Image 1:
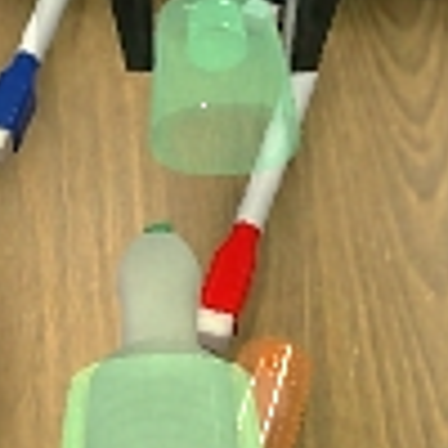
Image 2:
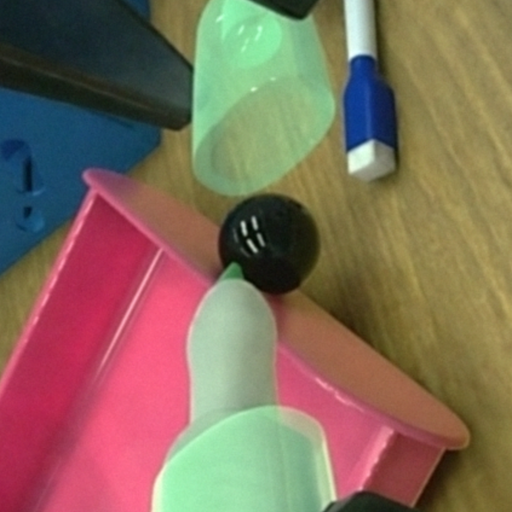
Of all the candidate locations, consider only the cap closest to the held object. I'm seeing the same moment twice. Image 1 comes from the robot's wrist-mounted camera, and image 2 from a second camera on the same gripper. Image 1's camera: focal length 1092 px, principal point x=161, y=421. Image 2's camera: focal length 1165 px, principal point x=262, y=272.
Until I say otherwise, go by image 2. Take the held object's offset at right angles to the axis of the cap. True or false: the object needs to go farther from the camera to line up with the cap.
False

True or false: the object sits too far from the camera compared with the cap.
True

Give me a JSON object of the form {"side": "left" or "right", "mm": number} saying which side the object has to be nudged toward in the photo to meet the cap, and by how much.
{"side": "right", "mm": 6.9}

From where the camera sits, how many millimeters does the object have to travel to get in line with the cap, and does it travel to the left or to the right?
6.9 mm, to the right
